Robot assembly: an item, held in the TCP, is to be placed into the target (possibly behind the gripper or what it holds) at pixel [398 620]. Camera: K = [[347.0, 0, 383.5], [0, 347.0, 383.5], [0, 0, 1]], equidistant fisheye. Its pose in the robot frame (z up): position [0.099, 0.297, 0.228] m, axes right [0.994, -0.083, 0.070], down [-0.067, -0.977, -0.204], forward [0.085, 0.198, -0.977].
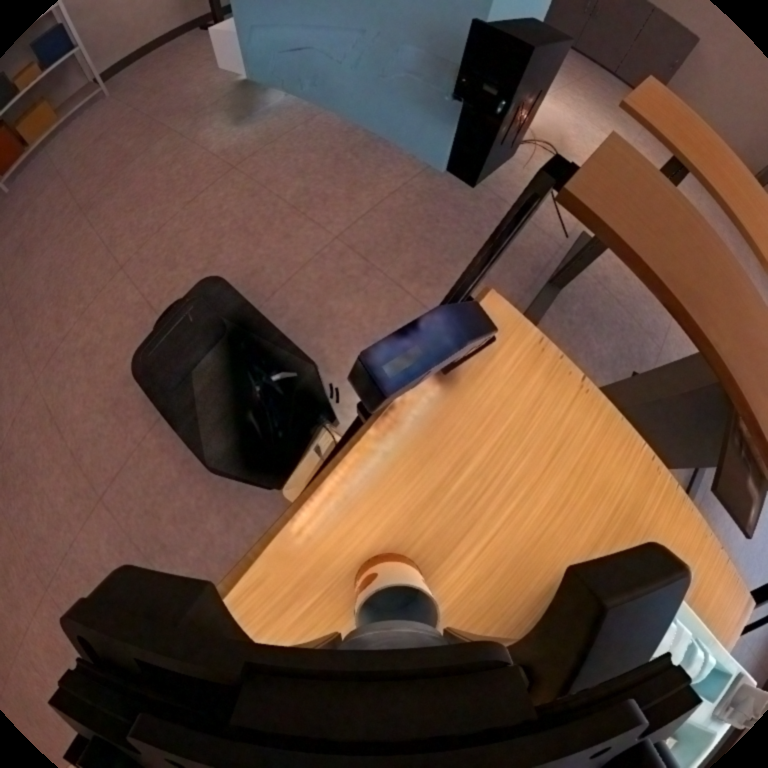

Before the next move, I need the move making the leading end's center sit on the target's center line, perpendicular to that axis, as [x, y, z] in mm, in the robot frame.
[5.8, -8.9, 0.0]
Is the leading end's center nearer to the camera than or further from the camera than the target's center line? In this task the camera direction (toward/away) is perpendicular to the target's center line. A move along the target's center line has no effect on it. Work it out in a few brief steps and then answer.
Leading end at [392, 647], target at [398, 620]
Gap along the axis ≈ 41.2 mm
Pushed straight in, it lands at [385, 607]
Its miss has a component of 15.3 px nearer to the camera
Scale that way ≈ 1.62 px/mm
Offset = 15.3 / 1.62 = 9.4 mm
Answer: Nearer
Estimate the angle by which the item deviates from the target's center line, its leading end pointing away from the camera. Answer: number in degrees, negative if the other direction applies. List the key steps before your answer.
If it were straight, the item would be seen about 32° from end-on
It's seen about 59° from end-on
Its rear end leans 59 - 32 = 27° further from the camera, so its leading end points nearer to the camera
Answer: -27
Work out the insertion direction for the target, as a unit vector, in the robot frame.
[0.00, 0.00, -1.00]
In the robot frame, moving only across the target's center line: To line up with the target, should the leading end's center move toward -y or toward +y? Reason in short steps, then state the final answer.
Move to the right ≈ 4.9 mm, along [0.99, 0.10, 0.00]
Move further from the camera ≈ 9.4 mm, along [0.10, -0.99, 0.00]
y: 4.9 × 0.1 + 9.4 × -0.99 = -8.8 mm
Answer: -y
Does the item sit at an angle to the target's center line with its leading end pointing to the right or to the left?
Right
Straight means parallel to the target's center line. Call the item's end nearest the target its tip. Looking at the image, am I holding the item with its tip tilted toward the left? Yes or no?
No
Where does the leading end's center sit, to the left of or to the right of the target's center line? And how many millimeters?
Left, 4.9 mm
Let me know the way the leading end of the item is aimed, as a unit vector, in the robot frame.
[0.08, 0.45, -0.89]
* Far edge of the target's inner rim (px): [404, 651]
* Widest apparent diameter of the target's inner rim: 80 px
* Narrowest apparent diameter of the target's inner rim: 66 px
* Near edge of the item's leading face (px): [382, 620]
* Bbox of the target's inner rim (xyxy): [357, 585, 437, 652]
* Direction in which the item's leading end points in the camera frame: [-0.02, -0.26, 0.97]
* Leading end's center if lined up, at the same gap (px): [408, 661]
